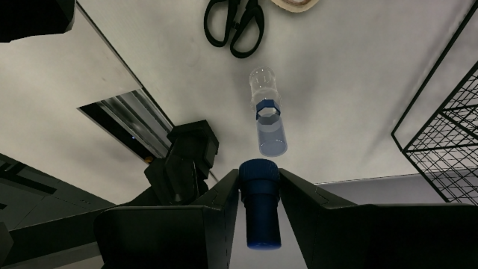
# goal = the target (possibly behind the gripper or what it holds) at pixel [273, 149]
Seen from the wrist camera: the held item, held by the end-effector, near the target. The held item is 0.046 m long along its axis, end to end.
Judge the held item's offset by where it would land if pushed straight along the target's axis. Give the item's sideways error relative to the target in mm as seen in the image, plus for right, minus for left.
-12.3 mm
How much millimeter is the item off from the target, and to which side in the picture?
12.3 mm to the left
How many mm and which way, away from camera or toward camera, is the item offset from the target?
6.9 mm away from the camera.
